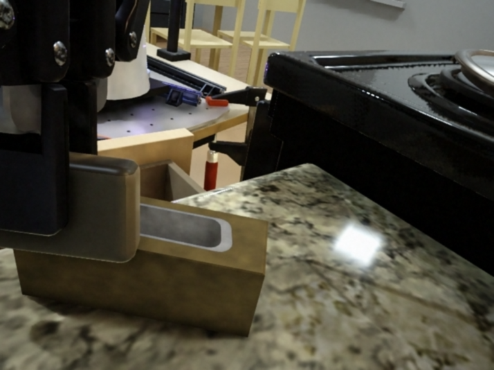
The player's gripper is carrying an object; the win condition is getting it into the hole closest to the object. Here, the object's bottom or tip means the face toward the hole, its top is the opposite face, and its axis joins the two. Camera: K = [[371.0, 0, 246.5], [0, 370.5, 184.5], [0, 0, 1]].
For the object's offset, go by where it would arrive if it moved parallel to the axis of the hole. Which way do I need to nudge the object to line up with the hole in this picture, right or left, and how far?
Right, 29.3 mm
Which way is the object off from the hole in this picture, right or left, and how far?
Left, 29.3 mm
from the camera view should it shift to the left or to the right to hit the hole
to the right
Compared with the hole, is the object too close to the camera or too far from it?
Too close
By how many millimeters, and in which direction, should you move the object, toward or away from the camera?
13.0 mm away from the camera
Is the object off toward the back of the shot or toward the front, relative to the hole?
Toward the front
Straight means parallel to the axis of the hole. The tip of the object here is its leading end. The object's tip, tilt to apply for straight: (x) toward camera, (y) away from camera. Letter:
y
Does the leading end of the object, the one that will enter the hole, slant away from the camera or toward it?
toward
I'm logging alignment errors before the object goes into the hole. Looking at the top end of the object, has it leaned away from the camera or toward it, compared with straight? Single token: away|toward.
away
